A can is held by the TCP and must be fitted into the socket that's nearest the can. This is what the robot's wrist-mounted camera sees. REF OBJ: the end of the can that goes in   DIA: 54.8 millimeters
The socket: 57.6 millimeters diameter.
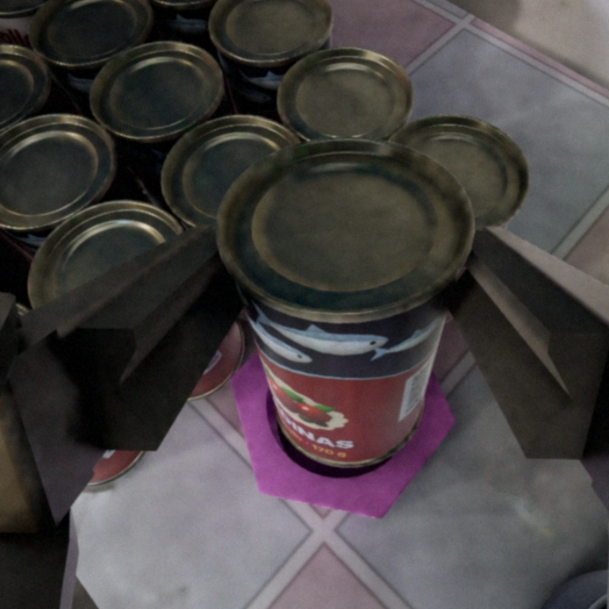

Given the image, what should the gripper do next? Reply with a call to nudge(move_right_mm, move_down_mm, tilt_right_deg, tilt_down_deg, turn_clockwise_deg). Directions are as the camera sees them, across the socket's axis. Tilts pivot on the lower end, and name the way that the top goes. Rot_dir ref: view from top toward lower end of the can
nudge(-3.0, 0.0, 1, 12, 0)
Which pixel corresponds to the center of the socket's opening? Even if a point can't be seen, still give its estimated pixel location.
[340, 399]
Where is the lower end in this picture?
[348, 394]
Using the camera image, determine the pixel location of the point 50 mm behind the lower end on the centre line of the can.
[346, 314]
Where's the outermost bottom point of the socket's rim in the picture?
[340, 478]
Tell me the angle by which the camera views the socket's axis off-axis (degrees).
13°
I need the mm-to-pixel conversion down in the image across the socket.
2.6
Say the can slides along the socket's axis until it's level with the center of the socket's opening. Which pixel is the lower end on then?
[348, 399]
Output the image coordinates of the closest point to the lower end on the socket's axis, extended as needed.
[340, 394]
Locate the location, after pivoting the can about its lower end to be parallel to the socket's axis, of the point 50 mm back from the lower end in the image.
[350, 349]
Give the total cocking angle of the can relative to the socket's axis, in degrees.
12°
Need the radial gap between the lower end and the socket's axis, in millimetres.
3.0 mm
